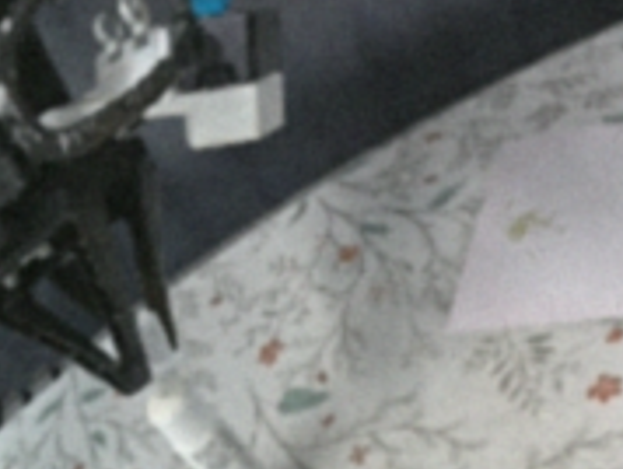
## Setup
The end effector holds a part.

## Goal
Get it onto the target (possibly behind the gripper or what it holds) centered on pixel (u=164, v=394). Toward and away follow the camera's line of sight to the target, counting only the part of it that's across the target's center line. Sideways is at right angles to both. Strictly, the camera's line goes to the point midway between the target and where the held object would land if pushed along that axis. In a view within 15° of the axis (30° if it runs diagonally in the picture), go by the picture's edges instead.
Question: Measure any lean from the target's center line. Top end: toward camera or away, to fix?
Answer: toward
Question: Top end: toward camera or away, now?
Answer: away
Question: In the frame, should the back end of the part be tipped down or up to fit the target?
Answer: down
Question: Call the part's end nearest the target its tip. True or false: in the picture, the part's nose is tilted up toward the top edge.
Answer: False
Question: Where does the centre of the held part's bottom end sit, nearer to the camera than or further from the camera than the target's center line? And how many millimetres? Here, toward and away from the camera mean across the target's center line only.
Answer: Unclear from this view: probably between 5.0 mm nearer and 7.0 mm further. A closer look or another angle would help.
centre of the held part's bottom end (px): (154, 382)
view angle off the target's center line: 56 deg
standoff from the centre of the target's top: 7.7 mm
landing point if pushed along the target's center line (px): (164, 393)
